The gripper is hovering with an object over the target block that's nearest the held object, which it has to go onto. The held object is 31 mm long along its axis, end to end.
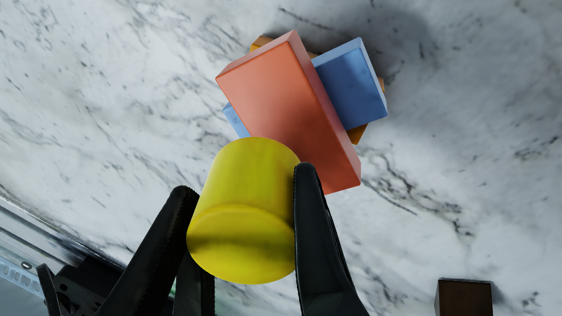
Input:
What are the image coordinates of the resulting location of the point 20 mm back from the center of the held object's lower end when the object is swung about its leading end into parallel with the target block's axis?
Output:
(239, 217)
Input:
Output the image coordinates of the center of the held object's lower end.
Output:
(258, 174)
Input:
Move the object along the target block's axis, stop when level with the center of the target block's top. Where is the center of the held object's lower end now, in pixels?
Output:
(271, 143)
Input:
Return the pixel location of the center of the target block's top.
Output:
(291, 135)
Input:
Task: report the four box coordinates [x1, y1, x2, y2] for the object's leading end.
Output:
[212, 135, 304, 208]
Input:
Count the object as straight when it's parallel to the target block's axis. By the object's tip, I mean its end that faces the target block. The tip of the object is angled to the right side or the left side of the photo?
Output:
It is angled to the left side.
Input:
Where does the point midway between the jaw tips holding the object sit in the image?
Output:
(249, 183)
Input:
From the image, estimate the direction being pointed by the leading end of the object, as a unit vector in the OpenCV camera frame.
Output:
[0.05, -0.57, 0.82]
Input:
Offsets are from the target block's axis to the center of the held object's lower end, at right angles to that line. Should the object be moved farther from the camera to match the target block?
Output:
No
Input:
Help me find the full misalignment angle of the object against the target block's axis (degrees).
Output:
8
